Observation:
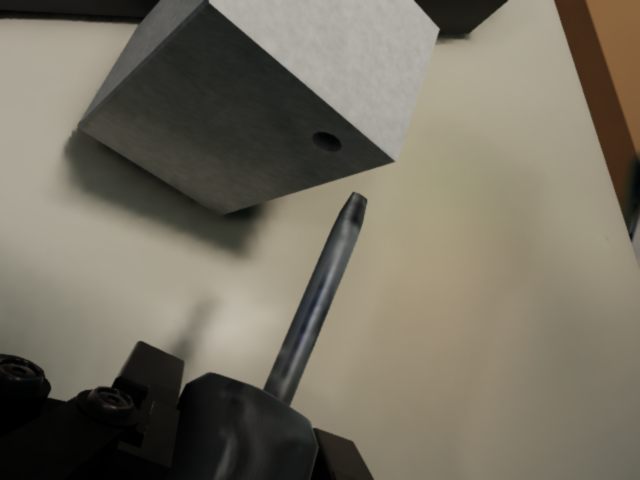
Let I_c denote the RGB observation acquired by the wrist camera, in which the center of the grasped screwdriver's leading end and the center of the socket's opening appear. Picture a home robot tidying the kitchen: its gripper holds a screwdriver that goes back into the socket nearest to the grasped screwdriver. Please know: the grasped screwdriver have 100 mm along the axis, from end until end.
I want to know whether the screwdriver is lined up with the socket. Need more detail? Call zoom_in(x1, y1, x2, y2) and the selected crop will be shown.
zoom_in(230, 90, 540, 400)
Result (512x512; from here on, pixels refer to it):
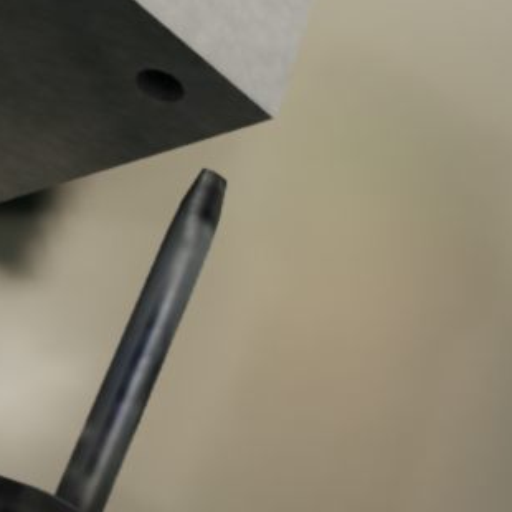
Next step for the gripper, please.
Tilt the screwdriver's back end 4 degrees right, pivoting on its leading end. Move the screwdriver 9.7 mm left and 4.0 mm to the far side. Then guide it straight in.
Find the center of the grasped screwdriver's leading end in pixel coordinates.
(215, 175)
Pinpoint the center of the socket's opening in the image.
(160, 86)
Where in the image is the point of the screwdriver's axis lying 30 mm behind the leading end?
(111, 417)
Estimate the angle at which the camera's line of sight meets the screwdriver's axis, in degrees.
62 degrees
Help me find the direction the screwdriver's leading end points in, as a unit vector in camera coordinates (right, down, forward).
[0.38, -0.85, 0.38]
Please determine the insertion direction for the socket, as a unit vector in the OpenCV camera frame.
[0.31, -0.87, 0.38]
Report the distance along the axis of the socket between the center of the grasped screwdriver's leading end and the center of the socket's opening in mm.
11.2 mm
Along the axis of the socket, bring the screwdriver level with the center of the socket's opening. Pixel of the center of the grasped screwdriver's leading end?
(242, 96)
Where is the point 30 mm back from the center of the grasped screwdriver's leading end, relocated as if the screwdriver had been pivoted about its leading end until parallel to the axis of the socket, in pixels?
(130, 425)
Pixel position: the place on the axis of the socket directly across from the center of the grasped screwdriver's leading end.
(130, 162)
